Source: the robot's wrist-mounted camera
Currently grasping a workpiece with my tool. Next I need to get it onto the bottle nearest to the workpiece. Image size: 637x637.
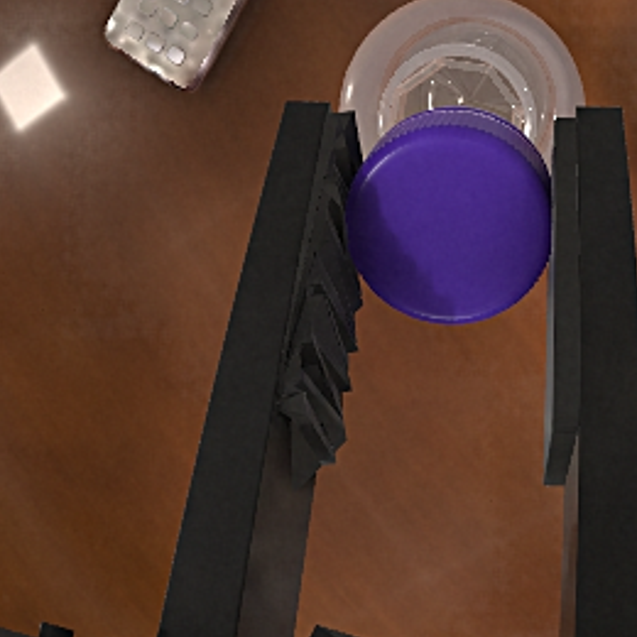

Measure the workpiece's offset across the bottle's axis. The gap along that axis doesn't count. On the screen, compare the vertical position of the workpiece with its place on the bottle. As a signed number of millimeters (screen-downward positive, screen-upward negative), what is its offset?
+10.3 mm

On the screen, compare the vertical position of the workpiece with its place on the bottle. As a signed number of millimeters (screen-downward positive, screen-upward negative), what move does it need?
-10.3 mm

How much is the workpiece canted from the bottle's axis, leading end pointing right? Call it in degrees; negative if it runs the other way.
3

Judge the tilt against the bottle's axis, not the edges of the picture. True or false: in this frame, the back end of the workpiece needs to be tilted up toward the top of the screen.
True

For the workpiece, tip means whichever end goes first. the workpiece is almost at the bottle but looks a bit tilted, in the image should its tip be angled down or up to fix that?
its tip should be angled down.

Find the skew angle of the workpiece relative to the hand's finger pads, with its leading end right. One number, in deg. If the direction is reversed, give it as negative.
0

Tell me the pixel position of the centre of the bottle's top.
(453, 127)

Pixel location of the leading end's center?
(456, 198)

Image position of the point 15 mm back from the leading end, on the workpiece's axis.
(448, 228)

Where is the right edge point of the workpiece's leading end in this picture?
(552, 199)

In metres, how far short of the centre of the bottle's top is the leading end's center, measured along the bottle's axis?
Hard to tell from nearly end-on: about 0.0050 to 0.0220 m. A look from the side would help.

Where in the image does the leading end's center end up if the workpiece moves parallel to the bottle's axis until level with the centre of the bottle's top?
(459, 185)
